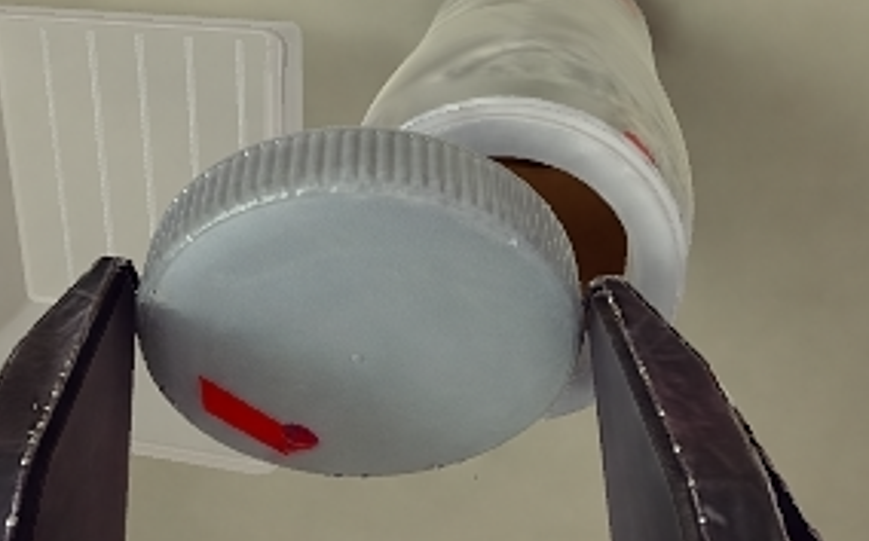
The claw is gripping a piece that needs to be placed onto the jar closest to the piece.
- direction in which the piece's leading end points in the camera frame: [0.04, -0.62, 0.78]
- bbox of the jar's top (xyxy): [333, 117, 681, 425]
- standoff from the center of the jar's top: 10.5 mm
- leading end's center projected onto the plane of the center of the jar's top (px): (377, 256)
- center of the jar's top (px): (499, 280)

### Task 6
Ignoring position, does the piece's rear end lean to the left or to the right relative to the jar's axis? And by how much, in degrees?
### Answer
right, 14 deg

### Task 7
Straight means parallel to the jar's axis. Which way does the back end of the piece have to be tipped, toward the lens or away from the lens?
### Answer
Toward the lens

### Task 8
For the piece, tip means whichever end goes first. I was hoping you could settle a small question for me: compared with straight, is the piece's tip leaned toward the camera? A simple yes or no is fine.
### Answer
Yes
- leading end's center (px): (360, 295)
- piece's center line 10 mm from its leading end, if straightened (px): (340, 339)
